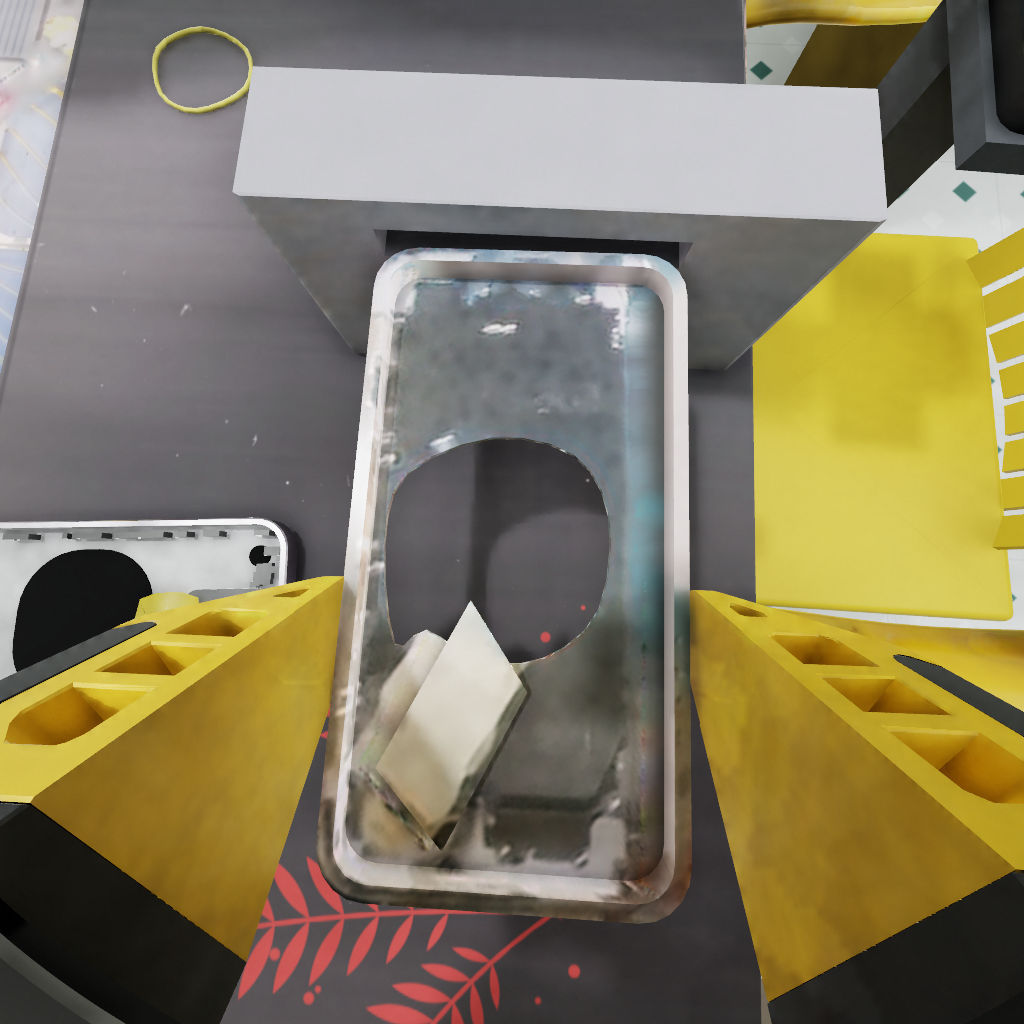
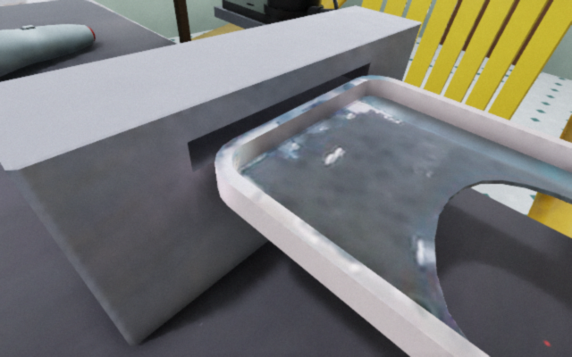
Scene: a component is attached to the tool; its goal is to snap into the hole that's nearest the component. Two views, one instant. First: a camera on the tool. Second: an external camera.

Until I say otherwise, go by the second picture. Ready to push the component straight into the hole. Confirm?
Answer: No. Move the component 2 mm up in the image and 1 mm closer to the camera. Then guide it straight in.

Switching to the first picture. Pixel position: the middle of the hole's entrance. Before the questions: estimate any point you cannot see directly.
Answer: (531, 249)

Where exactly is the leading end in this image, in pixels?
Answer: (530, 262)

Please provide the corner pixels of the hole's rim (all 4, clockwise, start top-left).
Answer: (373, 229), (693, 242), (679, 268), (384, 255)

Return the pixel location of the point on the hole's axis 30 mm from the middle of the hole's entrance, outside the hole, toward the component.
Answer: (526, 357)

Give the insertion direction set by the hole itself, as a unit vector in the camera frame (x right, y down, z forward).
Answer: [0.05, -0.99, 0.13]

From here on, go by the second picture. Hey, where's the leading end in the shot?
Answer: (303, 114)

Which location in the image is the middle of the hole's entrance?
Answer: (300, 105)

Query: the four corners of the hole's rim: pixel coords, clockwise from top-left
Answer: (187, 142), (370, 62), (365, 84), (192, 172)

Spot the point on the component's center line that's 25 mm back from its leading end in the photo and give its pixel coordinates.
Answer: (372, 149)

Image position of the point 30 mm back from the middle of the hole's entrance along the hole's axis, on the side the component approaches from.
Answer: (385, 147)

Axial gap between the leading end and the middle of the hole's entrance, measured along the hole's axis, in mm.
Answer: 2 mm

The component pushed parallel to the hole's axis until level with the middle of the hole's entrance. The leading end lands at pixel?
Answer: (299, 112)

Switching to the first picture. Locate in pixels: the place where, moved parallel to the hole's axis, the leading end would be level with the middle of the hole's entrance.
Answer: (530, 256)
